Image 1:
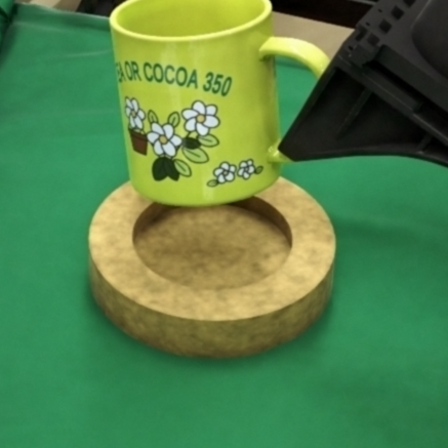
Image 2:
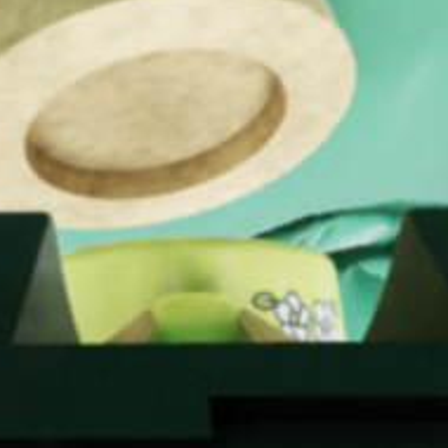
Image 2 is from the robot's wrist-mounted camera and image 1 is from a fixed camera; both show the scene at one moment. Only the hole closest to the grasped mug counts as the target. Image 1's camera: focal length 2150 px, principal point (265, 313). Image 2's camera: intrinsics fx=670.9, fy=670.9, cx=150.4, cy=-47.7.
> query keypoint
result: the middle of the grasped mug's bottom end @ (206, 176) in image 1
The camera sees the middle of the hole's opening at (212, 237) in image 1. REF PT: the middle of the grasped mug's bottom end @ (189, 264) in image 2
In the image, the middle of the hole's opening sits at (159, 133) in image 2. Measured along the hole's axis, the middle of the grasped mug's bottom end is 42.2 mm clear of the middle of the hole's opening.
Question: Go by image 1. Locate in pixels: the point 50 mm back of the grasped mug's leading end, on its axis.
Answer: (198, 91)
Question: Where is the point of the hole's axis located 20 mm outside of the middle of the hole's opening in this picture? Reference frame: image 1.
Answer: (213, 209)
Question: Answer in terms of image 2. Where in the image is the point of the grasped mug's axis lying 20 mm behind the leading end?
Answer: (192, 341)
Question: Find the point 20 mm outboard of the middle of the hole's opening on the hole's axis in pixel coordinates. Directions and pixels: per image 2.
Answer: (171, 188)
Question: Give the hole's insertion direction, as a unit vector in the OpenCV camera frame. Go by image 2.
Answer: [-0.19, -0.68, 0.71]
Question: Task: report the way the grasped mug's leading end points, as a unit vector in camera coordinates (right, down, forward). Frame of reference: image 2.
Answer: [0.00, -0.83, 0.56]
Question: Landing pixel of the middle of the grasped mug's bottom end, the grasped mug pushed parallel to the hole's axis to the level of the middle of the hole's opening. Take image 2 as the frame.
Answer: (161, 139)
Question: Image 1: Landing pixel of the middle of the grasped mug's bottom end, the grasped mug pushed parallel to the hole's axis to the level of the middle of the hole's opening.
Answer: (204, 235)
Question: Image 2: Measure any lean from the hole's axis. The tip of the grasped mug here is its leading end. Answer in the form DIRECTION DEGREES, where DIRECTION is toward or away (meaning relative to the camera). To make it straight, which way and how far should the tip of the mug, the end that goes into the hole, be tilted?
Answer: away 11
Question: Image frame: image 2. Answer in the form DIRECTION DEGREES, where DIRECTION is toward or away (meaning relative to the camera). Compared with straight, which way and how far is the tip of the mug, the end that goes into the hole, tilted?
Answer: toward 11
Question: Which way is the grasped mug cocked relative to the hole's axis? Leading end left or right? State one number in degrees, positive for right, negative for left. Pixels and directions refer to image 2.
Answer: 12
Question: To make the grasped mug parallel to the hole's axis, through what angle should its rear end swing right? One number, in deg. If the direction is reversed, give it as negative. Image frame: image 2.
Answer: 12
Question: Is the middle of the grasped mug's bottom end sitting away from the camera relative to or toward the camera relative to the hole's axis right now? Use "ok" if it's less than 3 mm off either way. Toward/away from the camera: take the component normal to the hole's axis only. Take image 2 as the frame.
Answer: away
